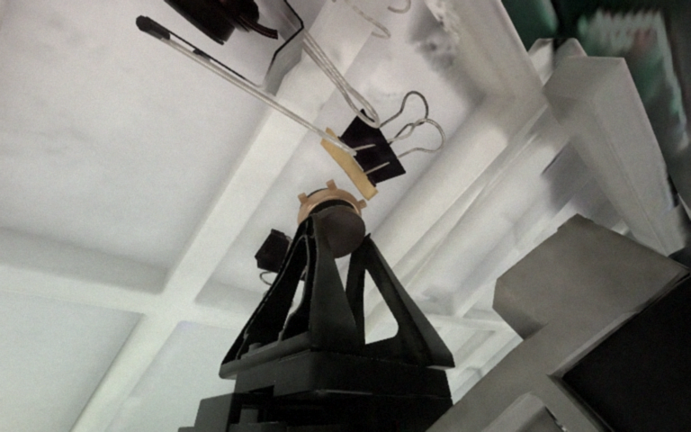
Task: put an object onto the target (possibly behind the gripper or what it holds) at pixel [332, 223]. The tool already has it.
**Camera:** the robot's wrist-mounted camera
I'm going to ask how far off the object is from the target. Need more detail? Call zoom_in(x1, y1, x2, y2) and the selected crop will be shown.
zoom_in(280, 140, 410, 270)
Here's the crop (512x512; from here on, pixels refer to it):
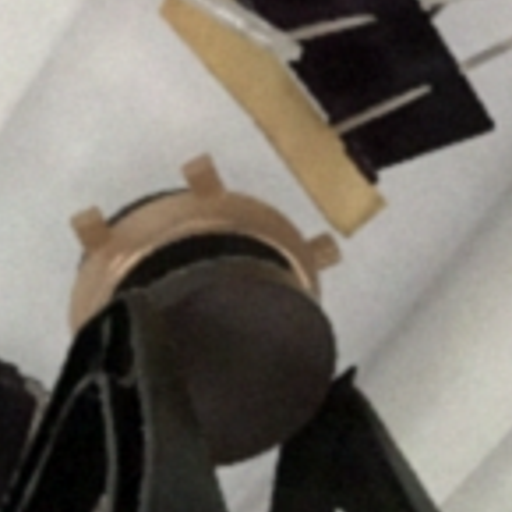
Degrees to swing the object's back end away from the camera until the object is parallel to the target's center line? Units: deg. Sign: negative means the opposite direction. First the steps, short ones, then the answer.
If it were straight, the object would be seen about 39° from end-on
It's seen about 40° from end-on
Its back end leans 40 - 39 = 1° farther from the camera, so its leading end points closer to the camera
Answer: -1
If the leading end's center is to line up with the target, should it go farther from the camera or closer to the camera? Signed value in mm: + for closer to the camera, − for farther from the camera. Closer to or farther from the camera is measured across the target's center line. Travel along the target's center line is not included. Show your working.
Leading end at [215, 352], target at [205, 326]
Gap along the axis ≈ 10.0 mm
Pushed straight on, it lands at [199, 316]
Its miss has a component of 11.6 px closer to the camera
Scale that way ≈ 5.02 px/mm
Offset = 11.6 / 5.02 = 2.3 mm
Answer: -2.3
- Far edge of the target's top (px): [244, 409]
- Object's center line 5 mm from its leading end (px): [224, 372]
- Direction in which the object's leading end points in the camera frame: [-0.30, -0.54, 0.79]
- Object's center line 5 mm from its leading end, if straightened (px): [224, 372]
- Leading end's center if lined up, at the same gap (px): [222, 362]
